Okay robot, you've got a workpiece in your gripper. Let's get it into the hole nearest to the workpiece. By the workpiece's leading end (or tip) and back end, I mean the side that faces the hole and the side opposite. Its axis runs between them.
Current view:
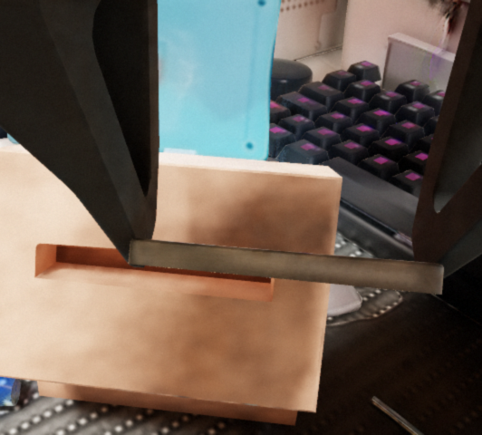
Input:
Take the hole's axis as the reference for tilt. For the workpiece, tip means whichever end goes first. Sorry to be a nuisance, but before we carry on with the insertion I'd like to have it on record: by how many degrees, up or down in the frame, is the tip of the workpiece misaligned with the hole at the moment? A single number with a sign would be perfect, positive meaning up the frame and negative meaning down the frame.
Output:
-14°
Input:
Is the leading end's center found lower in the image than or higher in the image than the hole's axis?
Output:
higher
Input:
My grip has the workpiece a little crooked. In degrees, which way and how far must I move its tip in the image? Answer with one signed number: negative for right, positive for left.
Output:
-2°
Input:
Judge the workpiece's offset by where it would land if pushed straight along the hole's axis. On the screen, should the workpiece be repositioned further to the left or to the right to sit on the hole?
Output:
It should be repositioned further to the left.
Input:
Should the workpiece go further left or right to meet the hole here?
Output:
left
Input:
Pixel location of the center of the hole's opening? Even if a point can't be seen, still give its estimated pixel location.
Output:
(152, 269)
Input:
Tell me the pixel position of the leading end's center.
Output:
(277, 266)
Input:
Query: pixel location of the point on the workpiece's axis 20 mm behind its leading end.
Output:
(284, 265)
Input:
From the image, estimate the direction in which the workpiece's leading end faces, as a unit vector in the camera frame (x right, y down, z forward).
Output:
[0.07, 0.09, 0.99]
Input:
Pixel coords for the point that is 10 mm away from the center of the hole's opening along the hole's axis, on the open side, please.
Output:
(146, 279)
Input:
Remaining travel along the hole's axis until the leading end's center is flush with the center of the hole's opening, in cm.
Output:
1.96 cm
